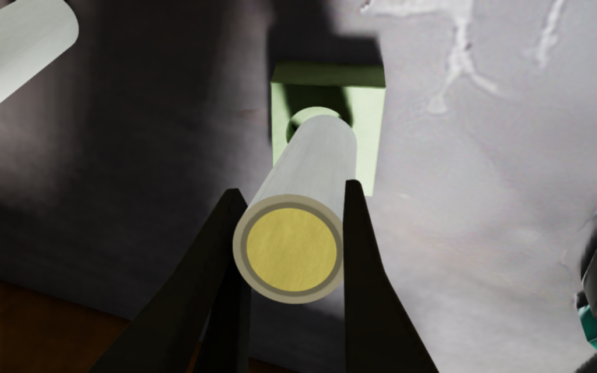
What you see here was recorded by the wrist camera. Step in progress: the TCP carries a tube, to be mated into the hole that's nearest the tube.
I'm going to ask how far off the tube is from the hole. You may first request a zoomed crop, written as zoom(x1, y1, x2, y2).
zoom(170, 13, 530, 373)
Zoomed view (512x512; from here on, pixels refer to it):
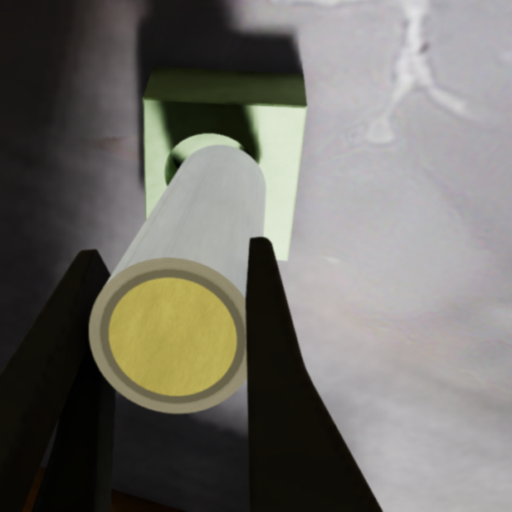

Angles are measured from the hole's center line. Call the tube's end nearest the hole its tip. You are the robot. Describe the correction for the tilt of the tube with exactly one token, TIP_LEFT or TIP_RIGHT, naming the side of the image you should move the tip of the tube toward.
TIP_LEFT

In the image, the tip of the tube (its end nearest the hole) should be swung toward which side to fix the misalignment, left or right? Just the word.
left

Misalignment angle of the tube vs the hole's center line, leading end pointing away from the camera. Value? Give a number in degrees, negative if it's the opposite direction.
18

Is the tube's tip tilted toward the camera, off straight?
No.

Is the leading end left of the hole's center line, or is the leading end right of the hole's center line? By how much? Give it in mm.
3.6 mm right

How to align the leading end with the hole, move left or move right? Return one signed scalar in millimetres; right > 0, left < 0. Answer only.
-3.6

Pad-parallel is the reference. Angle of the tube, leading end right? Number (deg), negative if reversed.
-2

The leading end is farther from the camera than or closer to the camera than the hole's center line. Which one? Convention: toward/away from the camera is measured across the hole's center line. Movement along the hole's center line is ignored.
closer

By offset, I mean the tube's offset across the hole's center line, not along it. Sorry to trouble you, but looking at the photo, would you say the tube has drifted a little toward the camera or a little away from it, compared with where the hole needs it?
toward

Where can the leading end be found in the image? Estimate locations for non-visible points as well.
(219, 190)

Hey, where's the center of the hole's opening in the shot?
(210, 174)

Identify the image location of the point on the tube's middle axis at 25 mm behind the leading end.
(213, 211)

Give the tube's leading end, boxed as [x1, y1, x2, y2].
[173, 144, 265, 234]

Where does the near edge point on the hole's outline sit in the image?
(214, 133)

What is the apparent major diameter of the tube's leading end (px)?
92

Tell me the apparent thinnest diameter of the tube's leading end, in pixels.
89

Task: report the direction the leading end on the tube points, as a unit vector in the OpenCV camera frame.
[0.12, -0.30, 0.95]

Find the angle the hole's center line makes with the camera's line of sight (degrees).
30

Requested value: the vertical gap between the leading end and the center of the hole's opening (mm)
10.9

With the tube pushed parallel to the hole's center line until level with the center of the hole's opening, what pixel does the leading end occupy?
(221, 173)

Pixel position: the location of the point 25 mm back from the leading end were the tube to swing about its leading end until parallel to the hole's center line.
(215, 236)
